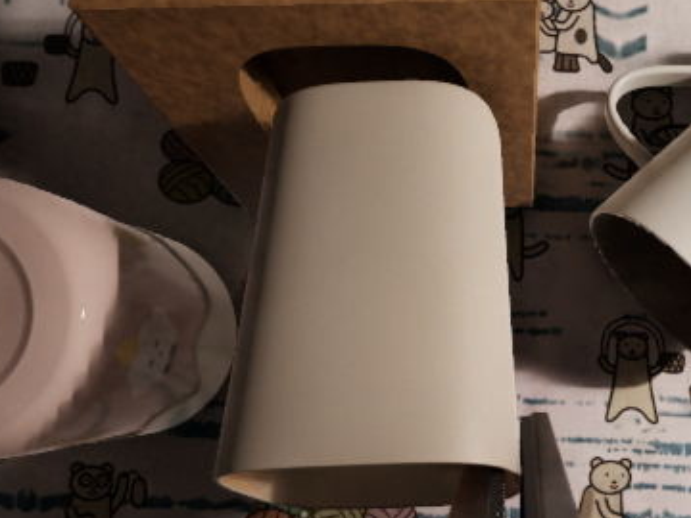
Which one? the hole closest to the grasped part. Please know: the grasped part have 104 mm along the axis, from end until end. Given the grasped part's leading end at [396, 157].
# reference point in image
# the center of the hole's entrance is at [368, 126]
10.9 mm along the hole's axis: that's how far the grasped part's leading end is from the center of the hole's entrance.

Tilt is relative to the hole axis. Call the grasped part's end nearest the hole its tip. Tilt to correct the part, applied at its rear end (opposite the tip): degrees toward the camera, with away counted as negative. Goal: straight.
-5°
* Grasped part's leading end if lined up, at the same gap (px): [366, 155]
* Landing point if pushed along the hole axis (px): [398, 127]
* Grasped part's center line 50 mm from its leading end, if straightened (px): [389, 305]
